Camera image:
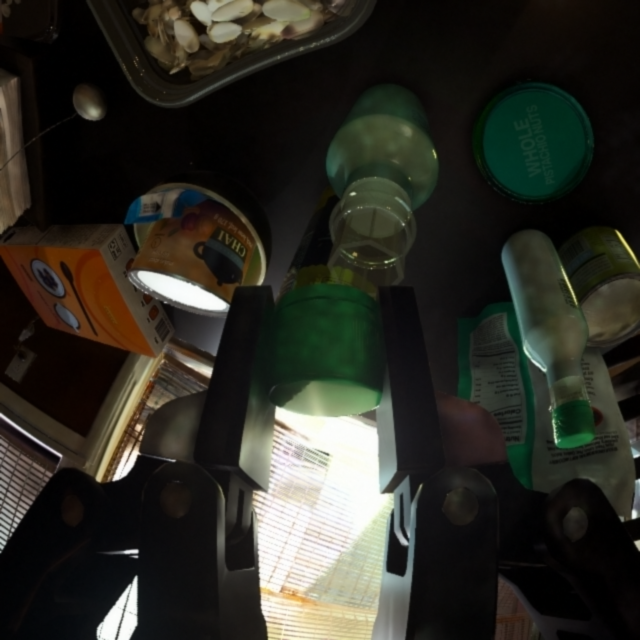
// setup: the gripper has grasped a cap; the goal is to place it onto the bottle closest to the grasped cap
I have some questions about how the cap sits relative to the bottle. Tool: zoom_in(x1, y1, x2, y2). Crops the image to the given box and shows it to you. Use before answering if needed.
zoom_in(240, 190, 510, 460)
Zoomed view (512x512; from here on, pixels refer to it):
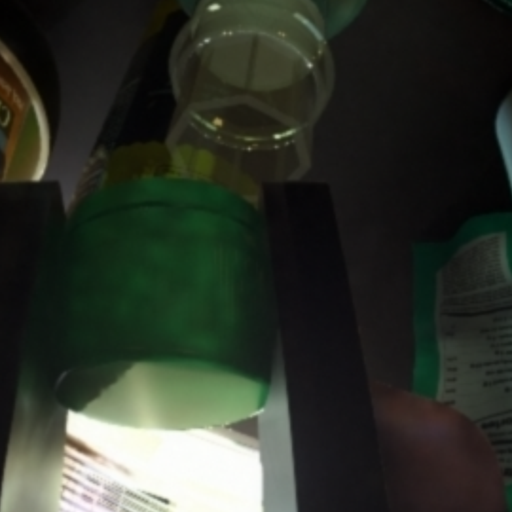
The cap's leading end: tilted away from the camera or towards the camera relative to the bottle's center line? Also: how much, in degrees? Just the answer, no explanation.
5 degrees towards
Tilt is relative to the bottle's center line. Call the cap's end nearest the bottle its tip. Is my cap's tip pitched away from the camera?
No.
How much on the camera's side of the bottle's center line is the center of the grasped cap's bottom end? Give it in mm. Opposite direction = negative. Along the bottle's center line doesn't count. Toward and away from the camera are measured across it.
-0.8
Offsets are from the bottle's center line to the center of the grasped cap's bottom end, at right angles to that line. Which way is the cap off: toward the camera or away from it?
Away from the camera, 0.8 mm.
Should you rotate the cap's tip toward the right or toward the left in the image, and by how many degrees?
Toward the right, 10°
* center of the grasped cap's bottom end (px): (166,242)
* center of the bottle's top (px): (238,153)
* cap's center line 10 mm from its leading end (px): (164,317)
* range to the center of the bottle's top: 8.5 cm
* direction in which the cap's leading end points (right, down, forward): [0.04, -0.83, 0.56]
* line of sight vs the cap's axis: 56 degrees
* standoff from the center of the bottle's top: 17.3 mm
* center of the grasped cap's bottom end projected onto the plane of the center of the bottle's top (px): (190,148)
